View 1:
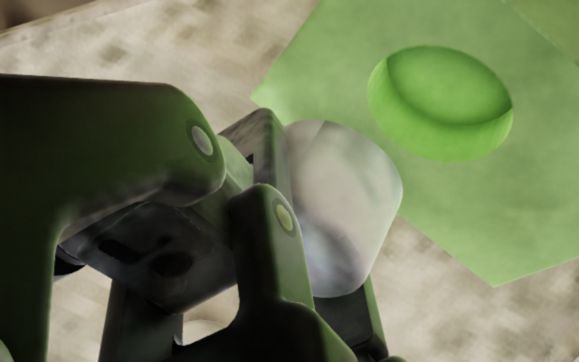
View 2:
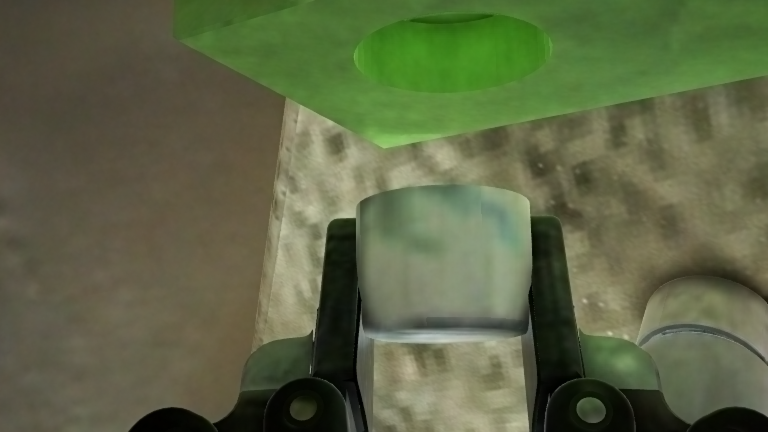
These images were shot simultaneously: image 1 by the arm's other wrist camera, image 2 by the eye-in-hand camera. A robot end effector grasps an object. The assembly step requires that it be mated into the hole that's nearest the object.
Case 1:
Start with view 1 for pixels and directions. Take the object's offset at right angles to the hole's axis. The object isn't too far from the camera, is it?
Yes, it is.
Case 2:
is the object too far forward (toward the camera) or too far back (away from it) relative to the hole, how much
too far back, 10 mm
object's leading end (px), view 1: (334, 174)
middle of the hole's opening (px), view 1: (436, 108)
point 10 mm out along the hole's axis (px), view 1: (422, 137)
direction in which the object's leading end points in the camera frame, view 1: [0.43, -0.69, 0.59]
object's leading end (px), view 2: (442, 207)
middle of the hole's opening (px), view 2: (452, 56)
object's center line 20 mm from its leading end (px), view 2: (445, 320)
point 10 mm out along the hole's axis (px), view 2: (454, 114)
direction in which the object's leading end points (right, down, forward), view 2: [-0.01, -0.97, 0.24]
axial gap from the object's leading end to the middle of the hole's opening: 22 mm
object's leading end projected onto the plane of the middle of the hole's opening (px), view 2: (438, 93)
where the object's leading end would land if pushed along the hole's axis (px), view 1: (369, 112)
